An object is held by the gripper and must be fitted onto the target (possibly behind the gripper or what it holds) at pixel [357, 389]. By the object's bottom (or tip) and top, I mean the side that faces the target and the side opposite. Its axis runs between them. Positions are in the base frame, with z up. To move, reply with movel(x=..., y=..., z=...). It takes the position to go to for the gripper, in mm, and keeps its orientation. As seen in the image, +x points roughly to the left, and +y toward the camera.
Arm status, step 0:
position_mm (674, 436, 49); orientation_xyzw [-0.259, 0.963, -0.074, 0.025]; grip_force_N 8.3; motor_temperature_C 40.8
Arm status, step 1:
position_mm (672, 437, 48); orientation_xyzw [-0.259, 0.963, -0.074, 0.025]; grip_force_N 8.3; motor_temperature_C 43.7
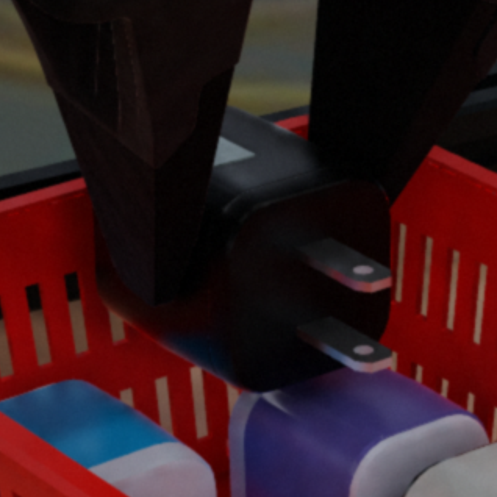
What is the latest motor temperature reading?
43.7 C

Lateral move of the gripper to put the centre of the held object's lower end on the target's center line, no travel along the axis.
movel(x=656, y=450, z=48)

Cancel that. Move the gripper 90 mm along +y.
movel(x=672, y=527, z=48)
